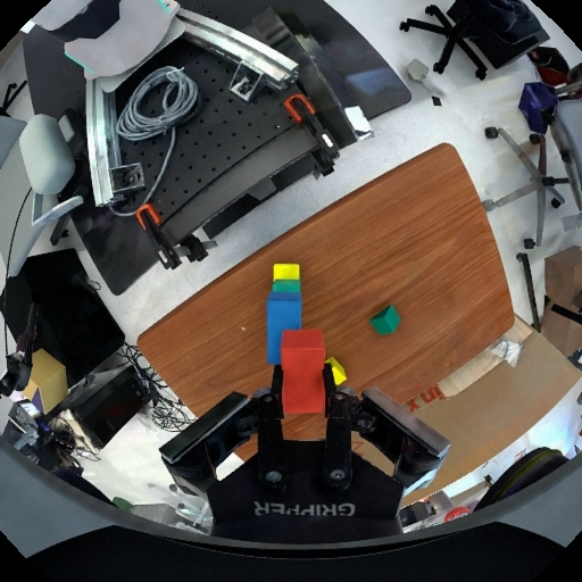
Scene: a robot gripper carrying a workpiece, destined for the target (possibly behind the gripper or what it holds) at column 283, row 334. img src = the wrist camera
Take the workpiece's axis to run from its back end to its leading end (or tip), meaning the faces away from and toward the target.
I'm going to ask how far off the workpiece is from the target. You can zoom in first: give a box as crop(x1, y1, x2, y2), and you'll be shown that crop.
crop(220, 250, 370, 400)
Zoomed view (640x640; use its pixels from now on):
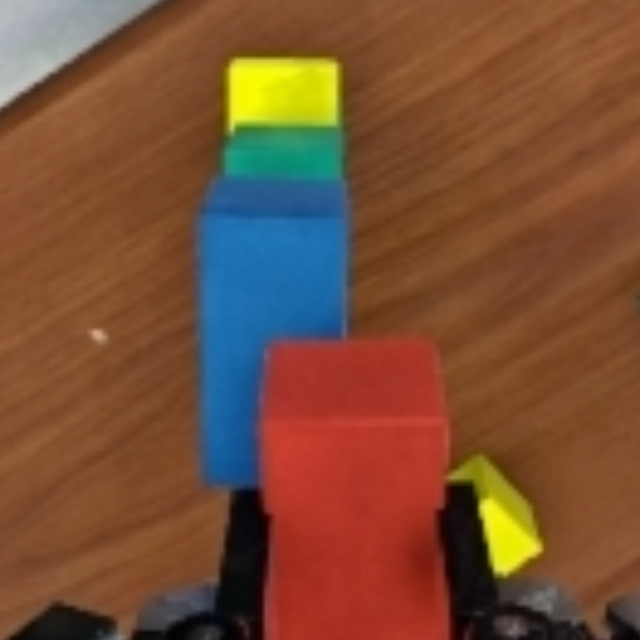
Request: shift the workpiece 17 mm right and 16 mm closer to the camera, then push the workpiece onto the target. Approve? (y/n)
No. That move goes the wrong way. Swing the workpiece's back end 3.4° closer to the camera, pivoting on its leading end. Turn it 2.8° clockwise, as seen from its back end. Move the workpiece 17 mm left and 16 mm closer to the camera. Then slide it straight on.
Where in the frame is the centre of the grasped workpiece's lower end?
(352, 476)
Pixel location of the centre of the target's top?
(271, 360)
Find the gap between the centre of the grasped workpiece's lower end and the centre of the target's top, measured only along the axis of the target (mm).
18
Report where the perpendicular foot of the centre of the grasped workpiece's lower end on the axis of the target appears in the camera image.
(266, 400)
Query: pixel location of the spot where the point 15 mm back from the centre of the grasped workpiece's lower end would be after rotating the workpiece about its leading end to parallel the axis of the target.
(353, 519)
